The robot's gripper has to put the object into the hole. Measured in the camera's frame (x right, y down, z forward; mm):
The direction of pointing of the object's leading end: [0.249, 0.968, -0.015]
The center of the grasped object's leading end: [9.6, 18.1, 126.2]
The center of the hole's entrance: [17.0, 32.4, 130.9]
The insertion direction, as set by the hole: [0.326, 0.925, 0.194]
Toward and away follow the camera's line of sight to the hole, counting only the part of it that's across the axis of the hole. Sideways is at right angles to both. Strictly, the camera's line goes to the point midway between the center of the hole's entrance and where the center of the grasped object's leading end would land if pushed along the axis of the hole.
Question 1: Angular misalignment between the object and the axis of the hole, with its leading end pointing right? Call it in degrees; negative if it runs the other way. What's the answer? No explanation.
-5
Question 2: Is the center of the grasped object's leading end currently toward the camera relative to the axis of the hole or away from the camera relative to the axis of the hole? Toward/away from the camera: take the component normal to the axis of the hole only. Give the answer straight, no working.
toward
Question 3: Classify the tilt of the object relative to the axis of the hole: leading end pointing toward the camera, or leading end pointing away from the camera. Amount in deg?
toward, 12°
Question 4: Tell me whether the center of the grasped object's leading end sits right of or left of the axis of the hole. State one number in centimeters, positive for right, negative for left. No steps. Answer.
-0.21
